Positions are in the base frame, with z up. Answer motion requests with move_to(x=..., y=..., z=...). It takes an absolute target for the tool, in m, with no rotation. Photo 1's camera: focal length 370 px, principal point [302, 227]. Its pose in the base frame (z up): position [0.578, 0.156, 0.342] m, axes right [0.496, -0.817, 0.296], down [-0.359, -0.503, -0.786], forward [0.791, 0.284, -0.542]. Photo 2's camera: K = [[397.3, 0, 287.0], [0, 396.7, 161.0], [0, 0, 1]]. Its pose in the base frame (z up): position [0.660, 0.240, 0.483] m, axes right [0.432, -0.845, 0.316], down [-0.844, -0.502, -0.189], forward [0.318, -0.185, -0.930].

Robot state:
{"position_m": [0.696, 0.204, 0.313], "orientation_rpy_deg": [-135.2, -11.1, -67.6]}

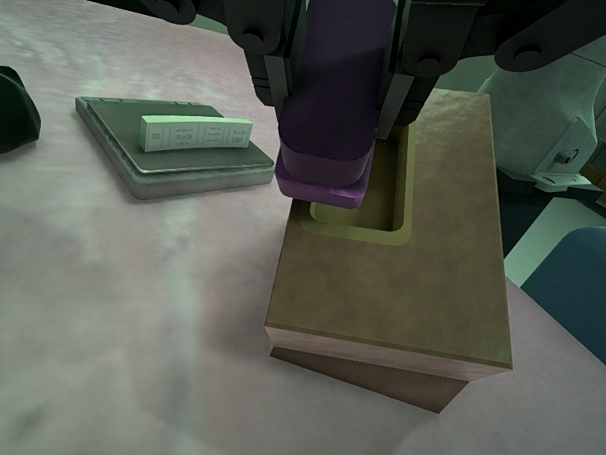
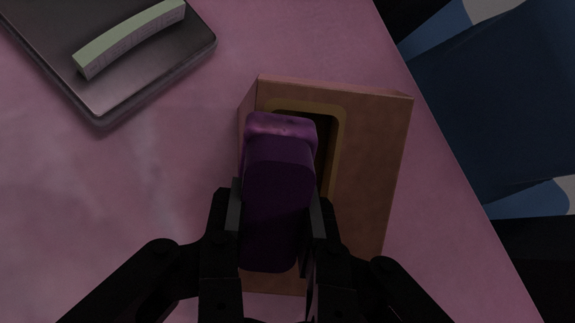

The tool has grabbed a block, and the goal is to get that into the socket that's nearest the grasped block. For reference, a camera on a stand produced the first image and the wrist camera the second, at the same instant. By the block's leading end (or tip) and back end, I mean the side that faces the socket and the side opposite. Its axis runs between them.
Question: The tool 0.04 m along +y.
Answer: move_to(x=0.696, y=0.244, z=0.313)

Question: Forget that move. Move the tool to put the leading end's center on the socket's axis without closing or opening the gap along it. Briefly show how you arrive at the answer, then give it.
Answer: Now at [0.696, 0.204, 0.313]
Move by [0.002, -0.014, 0.001]
x: 0.696 + 0.002 = 0.698
y: 0.204 - 0.014 = 0.190
z: 0.313 + 0.001 = 0.314
Answer: move_to(x=0.698, y=0.190, z=0.314)
